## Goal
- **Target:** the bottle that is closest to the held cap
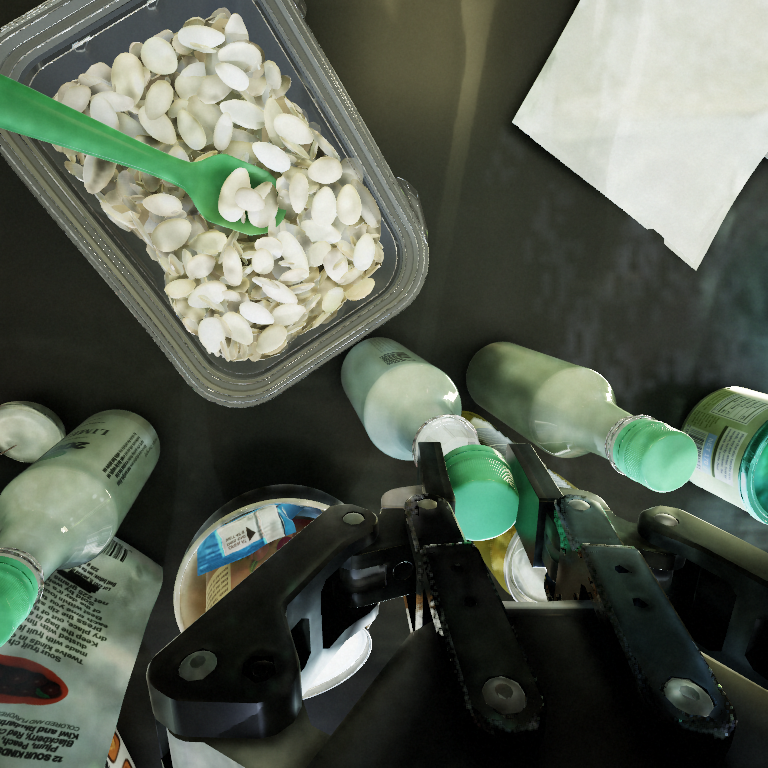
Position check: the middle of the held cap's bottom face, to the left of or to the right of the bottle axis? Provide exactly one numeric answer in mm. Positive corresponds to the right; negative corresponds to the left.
0.0
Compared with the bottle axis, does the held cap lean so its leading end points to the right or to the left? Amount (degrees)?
Right, 10.9 deg
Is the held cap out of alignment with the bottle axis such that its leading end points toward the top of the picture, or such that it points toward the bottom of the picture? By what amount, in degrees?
Up, 14.3 deg
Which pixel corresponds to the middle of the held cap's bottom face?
[471, 475]
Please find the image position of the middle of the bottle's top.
[460, 463]
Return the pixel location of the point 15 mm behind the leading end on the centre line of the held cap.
[478, 504]
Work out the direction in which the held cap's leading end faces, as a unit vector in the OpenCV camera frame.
[0.00, -0.46, 0.89]
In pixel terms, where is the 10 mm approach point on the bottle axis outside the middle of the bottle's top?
[470, 474]
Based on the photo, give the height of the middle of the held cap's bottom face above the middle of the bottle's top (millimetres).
10.5 mm
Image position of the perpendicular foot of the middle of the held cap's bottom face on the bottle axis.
[471, 475]
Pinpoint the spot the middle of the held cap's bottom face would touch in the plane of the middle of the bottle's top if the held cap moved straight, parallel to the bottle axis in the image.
[460, 463]
